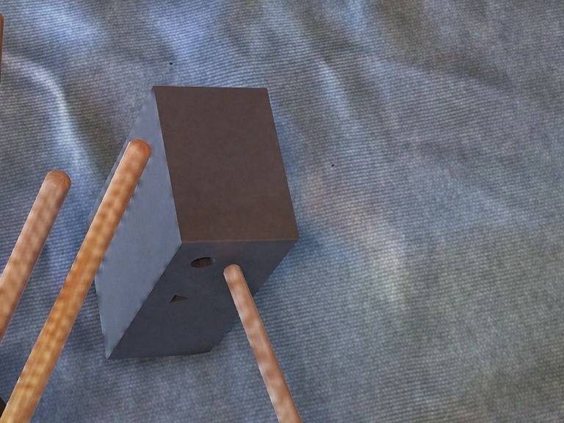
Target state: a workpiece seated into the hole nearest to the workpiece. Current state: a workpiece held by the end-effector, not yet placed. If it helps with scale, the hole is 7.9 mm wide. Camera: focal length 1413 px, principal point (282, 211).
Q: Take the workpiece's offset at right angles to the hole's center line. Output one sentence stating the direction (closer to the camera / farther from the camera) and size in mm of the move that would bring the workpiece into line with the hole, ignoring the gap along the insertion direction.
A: Move it 2 mm closer to the camera.

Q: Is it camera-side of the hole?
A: No.

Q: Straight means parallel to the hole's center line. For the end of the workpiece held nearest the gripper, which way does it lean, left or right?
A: right

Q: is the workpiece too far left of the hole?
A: no

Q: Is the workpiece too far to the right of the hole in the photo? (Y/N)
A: Y

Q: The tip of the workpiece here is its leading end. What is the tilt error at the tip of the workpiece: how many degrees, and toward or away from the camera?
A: 9° away from the camera
